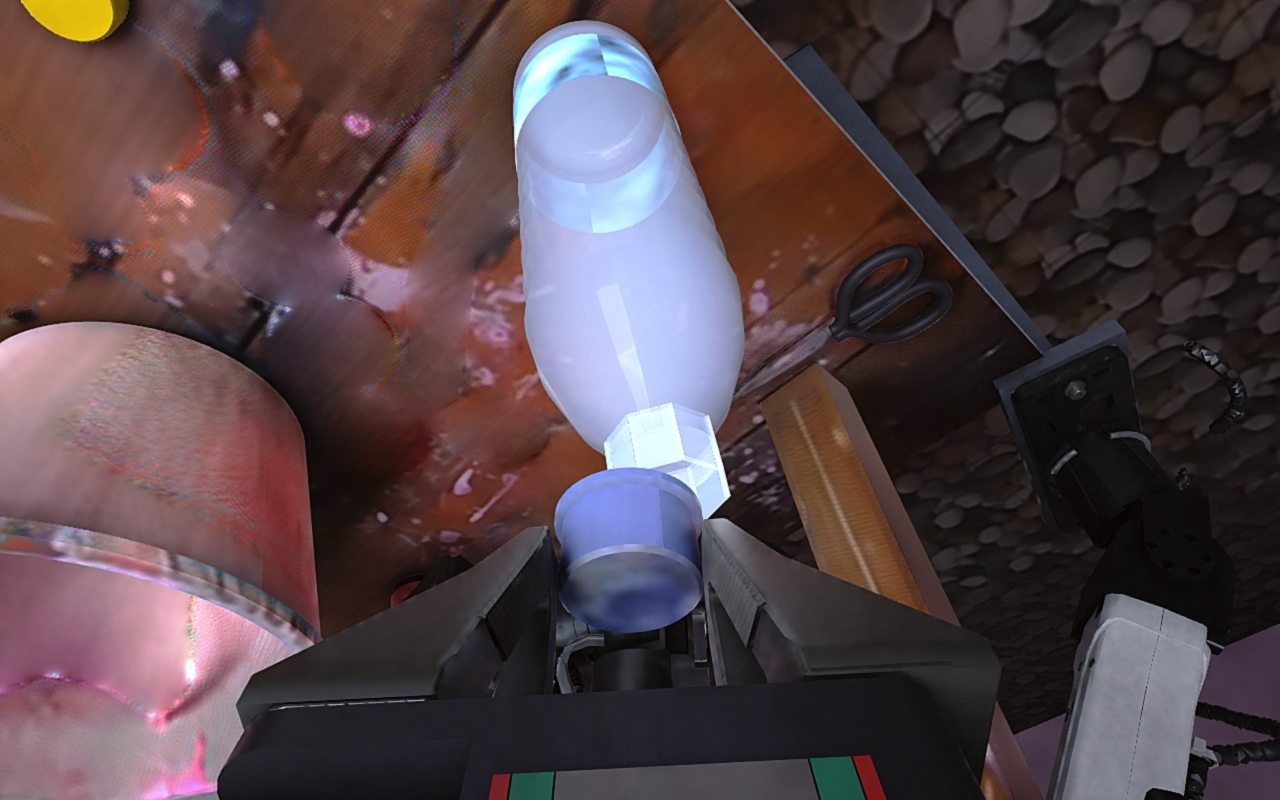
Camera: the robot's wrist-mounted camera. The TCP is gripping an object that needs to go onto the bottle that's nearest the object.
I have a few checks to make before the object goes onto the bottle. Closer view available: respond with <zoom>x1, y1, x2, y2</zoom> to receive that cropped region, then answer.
<zoom>470, 370, 820, 720</zoom>
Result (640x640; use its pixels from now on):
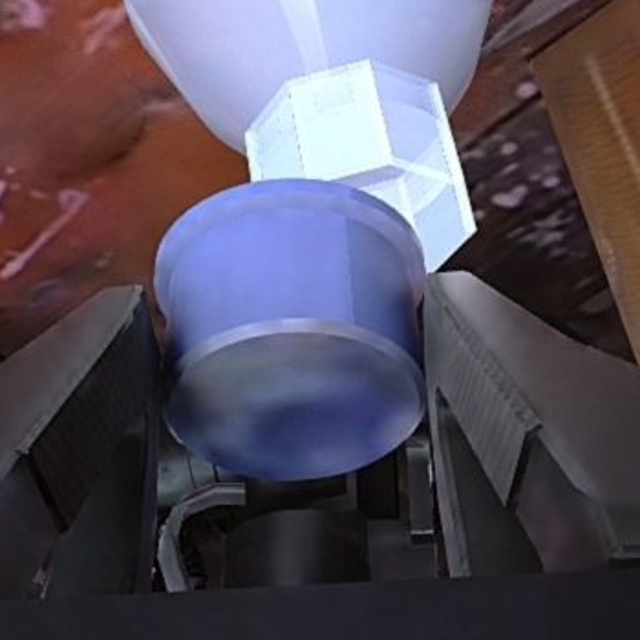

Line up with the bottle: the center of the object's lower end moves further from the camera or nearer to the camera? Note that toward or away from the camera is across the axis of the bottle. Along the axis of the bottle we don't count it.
Nearer

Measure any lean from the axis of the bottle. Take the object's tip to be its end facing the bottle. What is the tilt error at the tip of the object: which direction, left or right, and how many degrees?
Right, 5°

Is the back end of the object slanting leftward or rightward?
It slants leftward.

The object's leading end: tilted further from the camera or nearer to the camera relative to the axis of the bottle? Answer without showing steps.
Further

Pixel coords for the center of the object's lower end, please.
[290, 272]

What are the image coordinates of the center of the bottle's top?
[368, 231]

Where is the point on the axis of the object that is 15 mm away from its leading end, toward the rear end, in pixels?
[293, 373]

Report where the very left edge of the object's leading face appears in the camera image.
[157, 287]

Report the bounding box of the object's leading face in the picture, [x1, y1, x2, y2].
[155, 178, 423, 354]

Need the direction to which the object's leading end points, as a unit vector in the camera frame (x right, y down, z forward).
[-0.03, -0.65, 0.76]

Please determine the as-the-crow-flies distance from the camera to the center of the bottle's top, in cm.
17.2 cm

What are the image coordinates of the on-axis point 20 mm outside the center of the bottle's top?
[398, 370]

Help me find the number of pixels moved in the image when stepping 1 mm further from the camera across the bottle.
4.9

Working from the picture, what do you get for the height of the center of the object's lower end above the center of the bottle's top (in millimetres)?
2.8

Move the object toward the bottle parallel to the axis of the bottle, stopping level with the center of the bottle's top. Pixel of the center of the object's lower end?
[287, 253]

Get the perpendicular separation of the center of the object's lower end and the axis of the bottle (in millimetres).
10.5
